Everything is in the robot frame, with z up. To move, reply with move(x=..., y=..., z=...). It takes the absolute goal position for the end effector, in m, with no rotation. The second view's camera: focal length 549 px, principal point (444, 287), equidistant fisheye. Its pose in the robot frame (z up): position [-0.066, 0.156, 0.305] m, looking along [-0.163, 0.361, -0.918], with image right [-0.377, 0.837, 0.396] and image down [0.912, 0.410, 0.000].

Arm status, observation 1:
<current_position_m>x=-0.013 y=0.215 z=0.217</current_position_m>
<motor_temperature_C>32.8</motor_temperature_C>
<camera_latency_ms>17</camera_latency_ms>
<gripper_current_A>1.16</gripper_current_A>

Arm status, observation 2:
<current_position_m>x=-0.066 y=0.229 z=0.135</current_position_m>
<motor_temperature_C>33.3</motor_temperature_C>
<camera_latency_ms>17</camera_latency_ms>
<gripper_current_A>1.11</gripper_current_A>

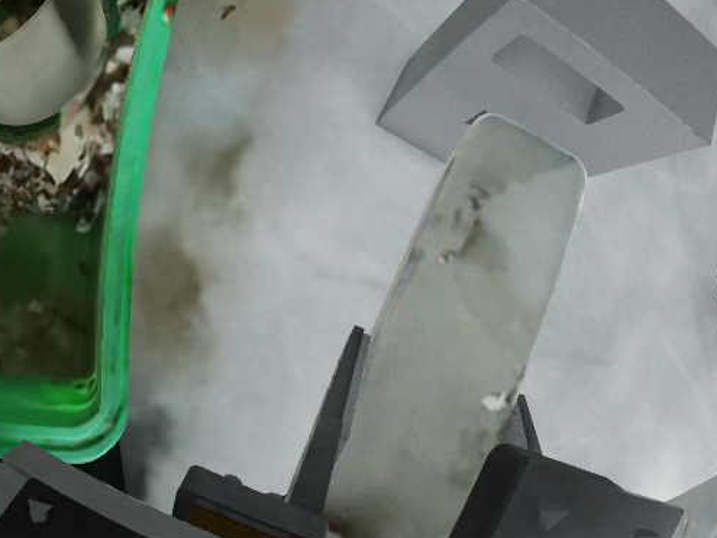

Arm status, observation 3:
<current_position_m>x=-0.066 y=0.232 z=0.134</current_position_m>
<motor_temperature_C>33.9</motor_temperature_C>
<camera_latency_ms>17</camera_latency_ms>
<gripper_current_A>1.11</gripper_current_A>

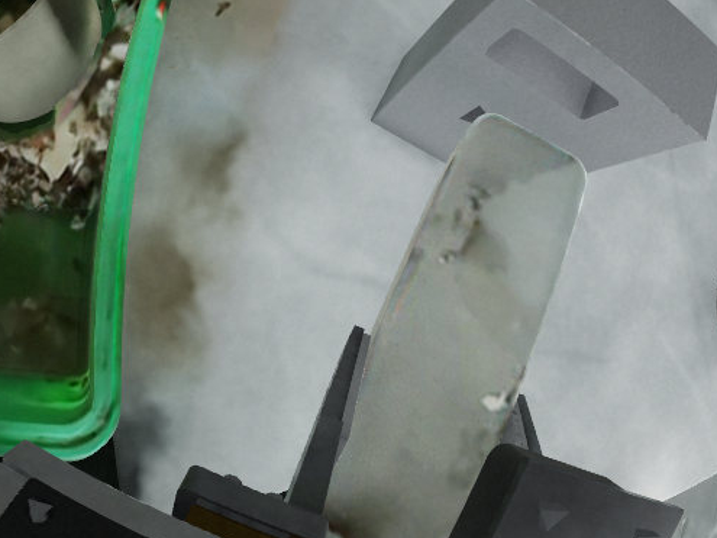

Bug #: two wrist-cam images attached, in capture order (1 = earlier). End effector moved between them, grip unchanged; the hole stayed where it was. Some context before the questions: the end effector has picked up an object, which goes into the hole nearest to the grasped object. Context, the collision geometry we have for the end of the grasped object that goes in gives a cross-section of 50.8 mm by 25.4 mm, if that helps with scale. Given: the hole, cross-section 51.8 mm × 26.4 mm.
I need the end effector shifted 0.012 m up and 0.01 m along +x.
move(x=-0.056, y=0.232, z=0.146)
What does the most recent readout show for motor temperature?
33.9 C
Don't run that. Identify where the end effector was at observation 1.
x=-0.013 y=0.215 z=0.217
